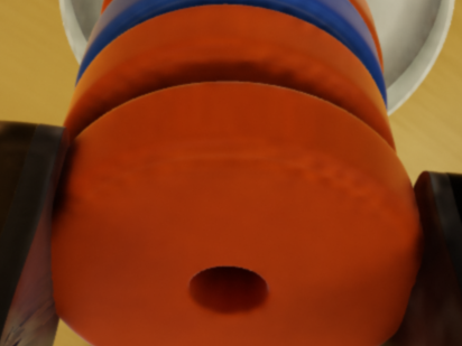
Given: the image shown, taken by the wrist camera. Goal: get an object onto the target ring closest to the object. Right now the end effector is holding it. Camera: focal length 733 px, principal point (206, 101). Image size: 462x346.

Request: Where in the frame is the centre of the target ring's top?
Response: (224, 195)
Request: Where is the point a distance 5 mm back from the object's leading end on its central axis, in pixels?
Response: (229, 250)
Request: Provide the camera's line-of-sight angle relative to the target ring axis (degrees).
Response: 43.6
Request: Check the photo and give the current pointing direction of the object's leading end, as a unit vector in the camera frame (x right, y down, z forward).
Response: [0.05, -0.65, 0.76]
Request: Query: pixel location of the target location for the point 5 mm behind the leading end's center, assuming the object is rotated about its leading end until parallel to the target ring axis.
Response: (229, 248)
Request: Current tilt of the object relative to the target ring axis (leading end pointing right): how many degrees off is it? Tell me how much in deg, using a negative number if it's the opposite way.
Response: 0.1
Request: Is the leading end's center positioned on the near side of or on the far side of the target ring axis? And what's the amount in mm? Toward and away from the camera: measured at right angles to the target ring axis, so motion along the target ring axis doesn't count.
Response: 0.2 mm to the near side
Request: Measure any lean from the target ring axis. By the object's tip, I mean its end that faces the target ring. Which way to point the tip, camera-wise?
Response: Away from the camera.
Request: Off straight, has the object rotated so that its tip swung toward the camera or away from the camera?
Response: Toward the camera
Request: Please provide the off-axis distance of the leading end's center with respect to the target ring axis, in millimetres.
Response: 0.7
